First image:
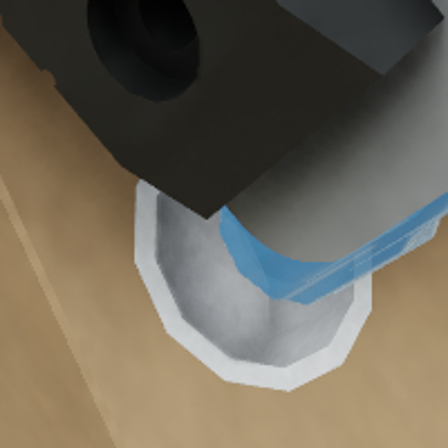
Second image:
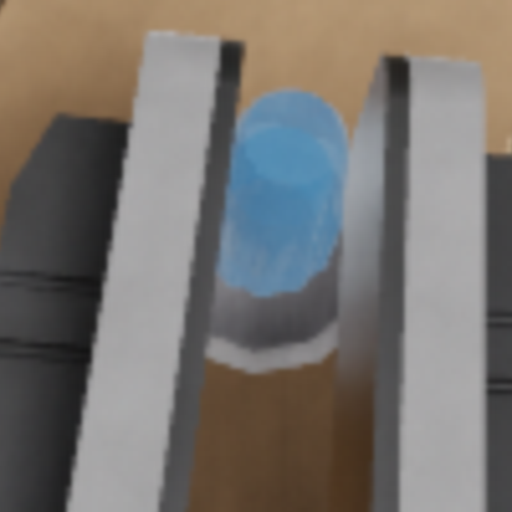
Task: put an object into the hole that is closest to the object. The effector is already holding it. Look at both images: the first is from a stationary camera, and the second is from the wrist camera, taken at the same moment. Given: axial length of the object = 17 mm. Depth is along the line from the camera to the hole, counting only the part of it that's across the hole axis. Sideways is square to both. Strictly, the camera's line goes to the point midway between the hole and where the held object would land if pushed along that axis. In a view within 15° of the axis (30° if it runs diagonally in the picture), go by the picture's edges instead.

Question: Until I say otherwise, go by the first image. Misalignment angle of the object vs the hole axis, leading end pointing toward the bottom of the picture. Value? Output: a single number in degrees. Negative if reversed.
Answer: 4

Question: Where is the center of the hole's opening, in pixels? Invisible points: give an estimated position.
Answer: [258, 249]

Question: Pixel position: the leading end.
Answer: [285, 229]

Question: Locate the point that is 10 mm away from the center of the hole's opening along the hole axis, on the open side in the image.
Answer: [352, 195]

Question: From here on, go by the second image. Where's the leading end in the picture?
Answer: [267, 226]

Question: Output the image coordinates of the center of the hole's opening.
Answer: [263, 241]

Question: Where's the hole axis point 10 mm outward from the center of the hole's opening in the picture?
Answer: [279, 185]

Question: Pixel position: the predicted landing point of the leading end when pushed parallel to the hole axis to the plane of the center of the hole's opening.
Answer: [262, 244]

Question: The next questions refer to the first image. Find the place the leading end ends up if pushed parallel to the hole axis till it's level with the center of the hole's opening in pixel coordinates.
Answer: [256, 246]
